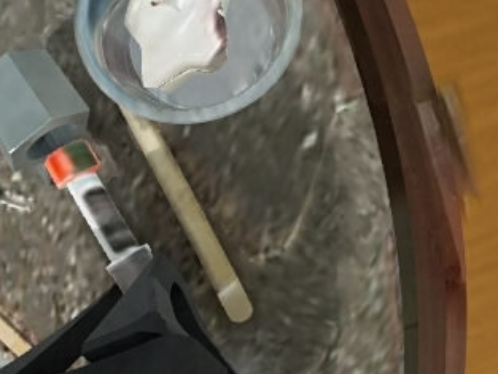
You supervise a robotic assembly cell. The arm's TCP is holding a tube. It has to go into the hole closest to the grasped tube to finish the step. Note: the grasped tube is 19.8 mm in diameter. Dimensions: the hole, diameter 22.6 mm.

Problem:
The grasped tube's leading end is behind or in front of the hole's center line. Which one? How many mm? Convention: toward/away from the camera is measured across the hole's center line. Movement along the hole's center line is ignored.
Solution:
Behind, 12.0 mm

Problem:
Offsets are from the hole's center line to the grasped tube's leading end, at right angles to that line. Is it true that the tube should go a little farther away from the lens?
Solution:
No

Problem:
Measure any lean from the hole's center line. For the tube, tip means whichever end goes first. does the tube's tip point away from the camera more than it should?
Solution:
no

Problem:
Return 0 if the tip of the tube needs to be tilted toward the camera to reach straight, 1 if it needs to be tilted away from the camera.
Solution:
1

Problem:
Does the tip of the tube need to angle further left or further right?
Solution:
Further left

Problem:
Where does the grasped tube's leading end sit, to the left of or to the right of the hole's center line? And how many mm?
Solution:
Right, 2.7 mm

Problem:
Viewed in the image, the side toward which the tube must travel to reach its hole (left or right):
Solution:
Left

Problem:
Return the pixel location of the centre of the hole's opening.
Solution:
[50, 142]

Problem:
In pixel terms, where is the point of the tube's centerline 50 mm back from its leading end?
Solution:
[126, 255]

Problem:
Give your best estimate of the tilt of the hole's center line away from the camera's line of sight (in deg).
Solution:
70 degrees

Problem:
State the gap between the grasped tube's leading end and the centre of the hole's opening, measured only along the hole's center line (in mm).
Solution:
2.1 mm

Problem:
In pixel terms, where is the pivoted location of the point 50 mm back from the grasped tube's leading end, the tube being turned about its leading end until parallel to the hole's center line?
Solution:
[134, 250]

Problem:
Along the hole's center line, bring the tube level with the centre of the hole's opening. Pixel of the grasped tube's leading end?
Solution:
[61, 146]
